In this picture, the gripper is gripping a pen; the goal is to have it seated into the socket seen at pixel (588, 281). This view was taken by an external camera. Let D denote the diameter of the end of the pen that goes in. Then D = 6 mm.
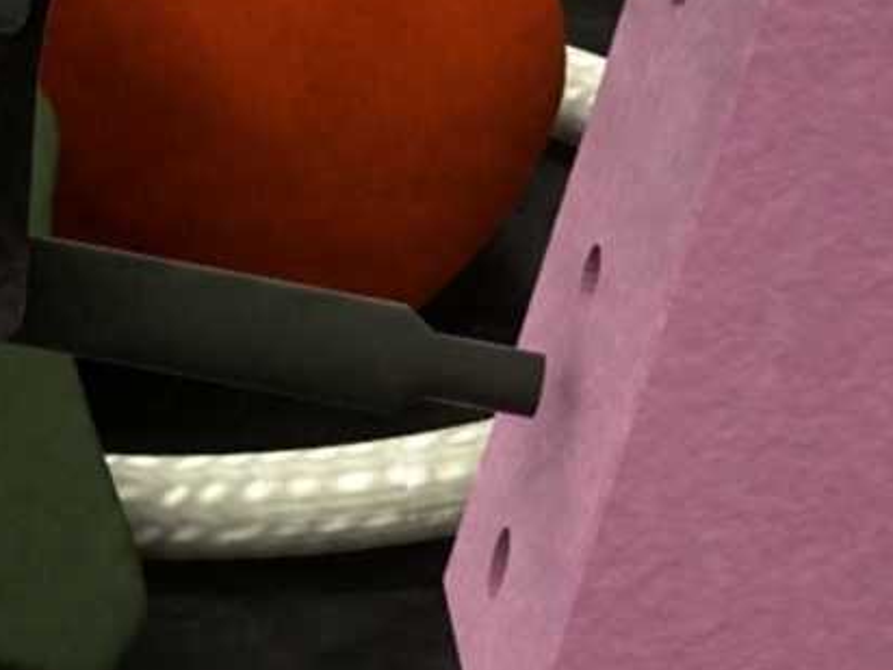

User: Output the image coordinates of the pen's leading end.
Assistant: (538, 386)
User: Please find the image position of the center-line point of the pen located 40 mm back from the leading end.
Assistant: (104, 304)
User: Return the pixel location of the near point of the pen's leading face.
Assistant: (543, 387)
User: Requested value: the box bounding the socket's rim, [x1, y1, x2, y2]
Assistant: [576, 243, 600, 319]
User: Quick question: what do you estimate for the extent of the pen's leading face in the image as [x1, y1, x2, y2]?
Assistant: [530, 353, 545, 418]
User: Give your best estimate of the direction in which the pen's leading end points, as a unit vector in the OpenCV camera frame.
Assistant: [0.98, 0.19, 0.11]
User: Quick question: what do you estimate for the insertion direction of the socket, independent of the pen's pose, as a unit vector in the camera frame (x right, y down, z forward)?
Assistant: [0.96, 0.22, 0.17]
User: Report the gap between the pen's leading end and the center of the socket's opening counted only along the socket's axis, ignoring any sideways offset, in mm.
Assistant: 2.7 mm
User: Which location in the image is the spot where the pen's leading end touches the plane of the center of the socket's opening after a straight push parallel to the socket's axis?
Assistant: (566, 392)
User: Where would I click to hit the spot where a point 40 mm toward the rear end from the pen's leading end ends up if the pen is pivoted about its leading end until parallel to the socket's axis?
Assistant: (110, 289)
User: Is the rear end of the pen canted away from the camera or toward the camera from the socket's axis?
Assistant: away
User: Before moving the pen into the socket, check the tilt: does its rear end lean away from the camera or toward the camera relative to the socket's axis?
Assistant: away
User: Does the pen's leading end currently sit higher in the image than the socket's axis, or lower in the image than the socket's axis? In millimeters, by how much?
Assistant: lower, 10.3 mm
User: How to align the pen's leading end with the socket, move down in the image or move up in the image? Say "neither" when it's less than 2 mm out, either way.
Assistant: up
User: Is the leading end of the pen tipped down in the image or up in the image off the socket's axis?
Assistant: up
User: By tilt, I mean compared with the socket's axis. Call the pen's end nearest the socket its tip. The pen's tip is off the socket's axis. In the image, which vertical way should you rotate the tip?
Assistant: Down
